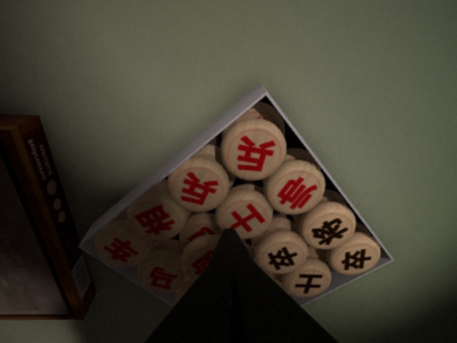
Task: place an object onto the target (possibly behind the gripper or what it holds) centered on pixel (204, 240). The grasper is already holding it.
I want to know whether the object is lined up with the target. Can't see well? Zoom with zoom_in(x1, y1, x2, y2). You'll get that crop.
zoom_in(150, 190, 260, 300)
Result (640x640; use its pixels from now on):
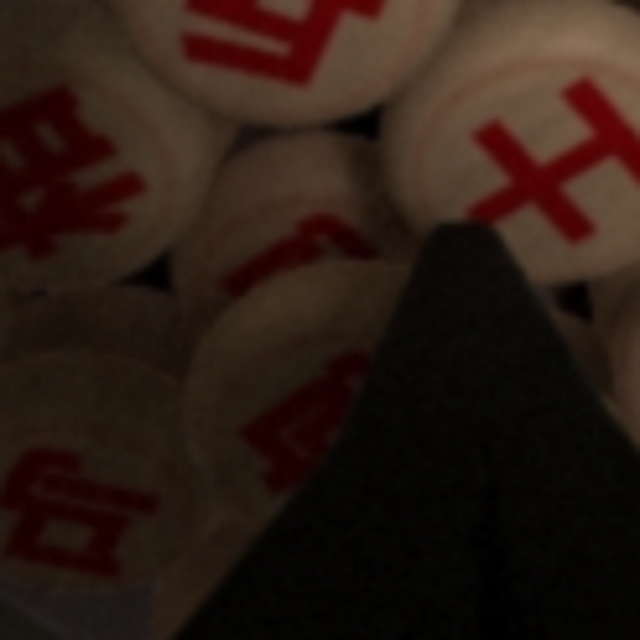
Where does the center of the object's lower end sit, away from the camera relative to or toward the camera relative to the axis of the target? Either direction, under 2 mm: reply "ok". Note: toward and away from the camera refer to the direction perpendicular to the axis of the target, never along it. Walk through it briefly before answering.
Leading end at (354, 376), target at (316, 293)
Gap along the axis ≈ 9.2 mm
Pushed straight on, it lands at (357, 297)
Its miss has a component of 1.9 px away from the camera
Scale that way ≈ 8.43 px/mm
Offset = 1.9 / 8.43 = 0.2 mm
=> ok
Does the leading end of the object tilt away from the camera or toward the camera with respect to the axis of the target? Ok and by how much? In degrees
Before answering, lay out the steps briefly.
If it were straight, the object would be seen about 47° from end-on
It's seen about 40° from end-on
Its tail end leans 47 - 40 = 7° toward the camera, so its leading end points away from the camera
=> Away, 7°
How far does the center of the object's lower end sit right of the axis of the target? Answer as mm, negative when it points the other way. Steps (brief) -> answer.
Leading end at (354, 376), target at (316, 293)
Gap along the axis ≈ 9.2 mm
Pushed straight on, it lands at (357, 297)
Its miss has a component of 40.8 px right
Scale that way ≈ 11.32 px/mm
Offset = 40.8 / 11.32 = 3.6 mm
=> 3.6
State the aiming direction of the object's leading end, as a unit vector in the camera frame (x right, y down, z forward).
[-0.01, -0.38, 0.93]
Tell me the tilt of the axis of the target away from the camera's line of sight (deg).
44°
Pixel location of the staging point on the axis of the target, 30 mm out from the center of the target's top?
(293, 593)
